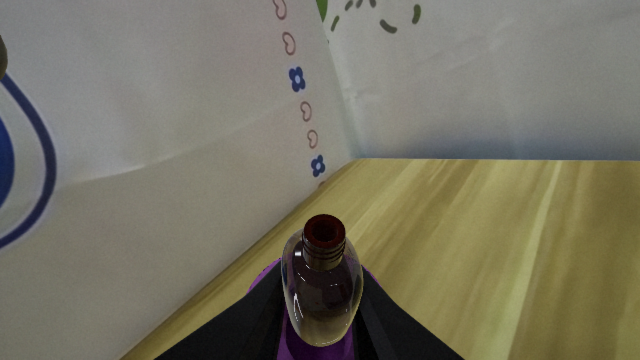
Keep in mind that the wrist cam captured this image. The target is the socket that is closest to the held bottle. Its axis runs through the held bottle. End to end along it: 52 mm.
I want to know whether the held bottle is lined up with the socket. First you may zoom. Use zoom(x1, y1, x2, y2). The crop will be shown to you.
zoom(220, 130, 450, 360)
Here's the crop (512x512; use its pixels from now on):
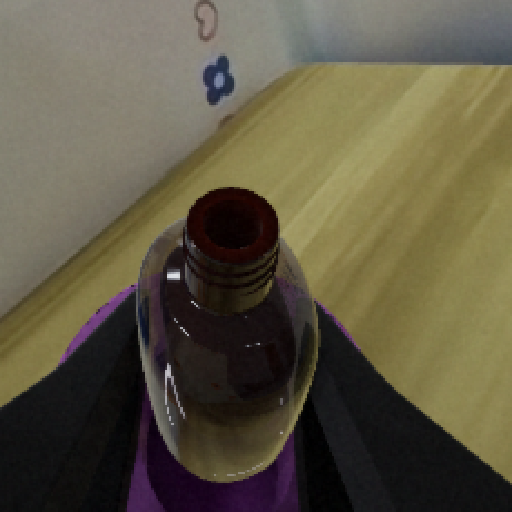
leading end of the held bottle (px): [218, 389]
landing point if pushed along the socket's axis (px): [217, 401]
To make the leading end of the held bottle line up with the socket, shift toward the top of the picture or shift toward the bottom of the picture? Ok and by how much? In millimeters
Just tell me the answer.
down, 4.2 mm
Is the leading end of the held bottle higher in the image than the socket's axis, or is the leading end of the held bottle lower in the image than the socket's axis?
higher
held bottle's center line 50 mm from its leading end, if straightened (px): [233, 272]
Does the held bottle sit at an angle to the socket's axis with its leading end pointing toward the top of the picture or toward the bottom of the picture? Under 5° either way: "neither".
down
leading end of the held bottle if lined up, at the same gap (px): [216, 413]
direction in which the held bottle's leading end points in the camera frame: [-0.04, 0.72, 0.69]
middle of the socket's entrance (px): [215, 424]
